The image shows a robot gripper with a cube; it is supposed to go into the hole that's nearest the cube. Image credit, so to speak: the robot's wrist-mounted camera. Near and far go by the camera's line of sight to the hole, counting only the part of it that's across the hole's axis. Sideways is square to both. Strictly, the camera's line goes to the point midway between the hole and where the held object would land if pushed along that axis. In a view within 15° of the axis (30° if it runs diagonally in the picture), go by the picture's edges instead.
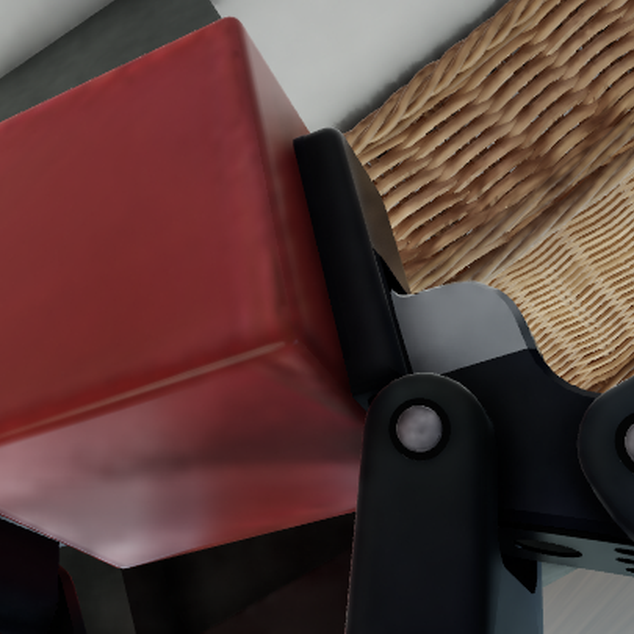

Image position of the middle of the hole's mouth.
[229, 428]
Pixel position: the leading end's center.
[246, 373]
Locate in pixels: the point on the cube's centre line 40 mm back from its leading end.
[117, 251]
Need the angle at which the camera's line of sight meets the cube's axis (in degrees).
34 deg
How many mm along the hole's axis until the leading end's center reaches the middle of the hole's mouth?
7 mm
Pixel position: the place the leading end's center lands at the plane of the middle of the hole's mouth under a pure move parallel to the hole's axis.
[263, 389]
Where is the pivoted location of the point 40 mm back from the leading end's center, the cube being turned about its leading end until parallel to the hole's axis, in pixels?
[117, 251]
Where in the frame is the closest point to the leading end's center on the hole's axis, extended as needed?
[210, 414]
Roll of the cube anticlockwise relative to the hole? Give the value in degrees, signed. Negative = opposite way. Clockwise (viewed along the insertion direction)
-15
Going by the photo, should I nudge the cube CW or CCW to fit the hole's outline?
Nudge it 15° CCW.
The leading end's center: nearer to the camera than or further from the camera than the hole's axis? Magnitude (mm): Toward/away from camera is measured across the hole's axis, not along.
nearer, 1 mm
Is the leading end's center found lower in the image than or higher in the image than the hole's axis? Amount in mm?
higher, 9 mm
